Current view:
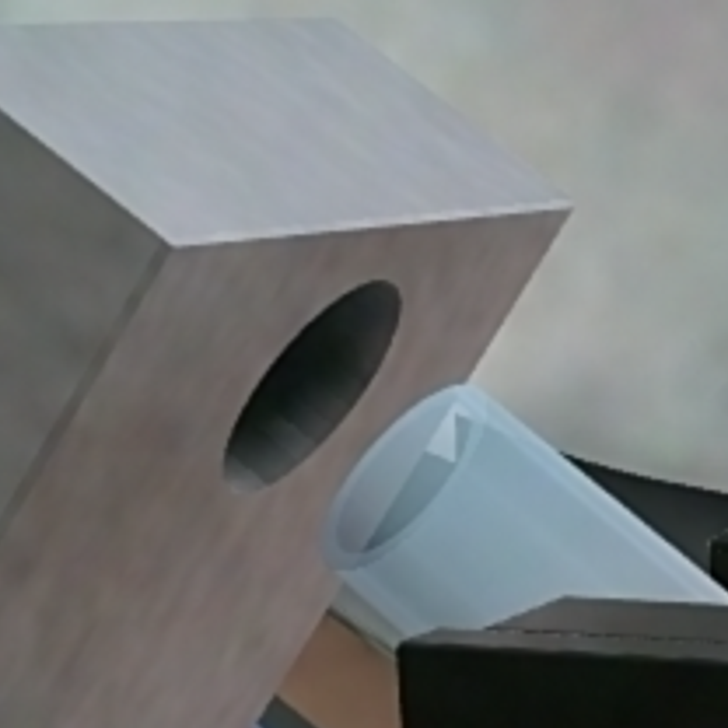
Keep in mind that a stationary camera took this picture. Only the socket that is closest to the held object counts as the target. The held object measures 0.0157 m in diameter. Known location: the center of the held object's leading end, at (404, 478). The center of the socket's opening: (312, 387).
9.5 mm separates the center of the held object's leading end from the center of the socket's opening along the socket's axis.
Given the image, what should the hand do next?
Swing the held object's rear end 4° to the far side, pivoting on its leading end. Shift the held object 0.9 mm toward the top of the picture and 1.6 mm to the far side. Then guide it straight in.

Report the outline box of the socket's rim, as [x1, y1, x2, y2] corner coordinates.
[222, 280, 401, 493]

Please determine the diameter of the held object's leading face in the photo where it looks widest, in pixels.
235

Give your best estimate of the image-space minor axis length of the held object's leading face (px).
89

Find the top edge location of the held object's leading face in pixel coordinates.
(480, 388)

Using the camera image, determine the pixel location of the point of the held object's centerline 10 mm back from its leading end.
(512, 571)

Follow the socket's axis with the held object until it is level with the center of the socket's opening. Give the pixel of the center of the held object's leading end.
(297, 393)

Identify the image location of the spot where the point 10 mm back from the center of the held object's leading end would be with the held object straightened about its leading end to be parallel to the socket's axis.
(518, 569)
